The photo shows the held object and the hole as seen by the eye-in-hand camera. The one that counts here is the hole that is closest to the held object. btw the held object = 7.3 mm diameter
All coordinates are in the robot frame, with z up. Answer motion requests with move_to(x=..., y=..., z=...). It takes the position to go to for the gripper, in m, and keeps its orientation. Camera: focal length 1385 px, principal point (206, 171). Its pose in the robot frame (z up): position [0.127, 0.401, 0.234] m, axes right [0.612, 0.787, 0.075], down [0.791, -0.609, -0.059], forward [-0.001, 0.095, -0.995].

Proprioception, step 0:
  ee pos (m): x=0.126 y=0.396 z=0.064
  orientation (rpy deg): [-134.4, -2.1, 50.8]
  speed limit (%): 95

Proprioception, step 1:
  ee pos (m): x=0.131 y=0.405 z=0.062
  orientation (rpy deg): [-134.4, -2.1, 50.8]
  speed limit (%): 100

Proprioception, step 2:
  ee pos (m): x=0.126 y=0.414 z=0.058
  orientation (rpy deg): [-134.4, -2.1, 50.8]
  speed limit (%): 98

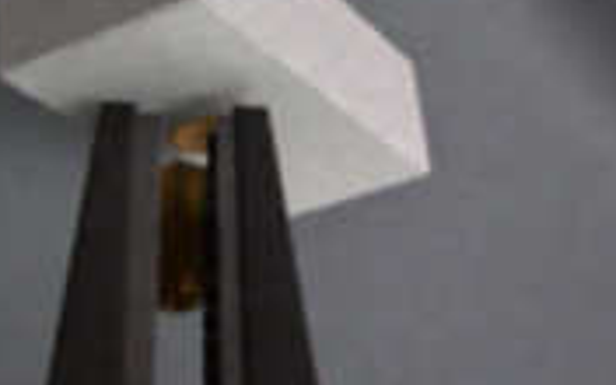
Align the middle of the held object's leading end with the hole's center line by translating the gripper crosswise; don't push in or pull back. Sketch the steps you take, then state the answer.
Now at x=0.126 y=0.414 z=0.058
Move by x=0.002 y=0.004 z=0.003
x: 0.126 + 0.002 = 0.128
y: 0.414 + 0.004 = 0.418
z: 0.058 + 0.003 = 0.061
So: move_to(x=0.128, y=0.418, z=0.061)

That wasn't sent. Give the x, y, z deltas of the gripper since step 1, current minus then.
x=-0.005 y=0.009 z=-0.004

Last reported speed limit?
98%

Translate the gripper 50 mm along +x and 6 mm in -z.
move_to(x=0.176, y=0.414, z=0.052)
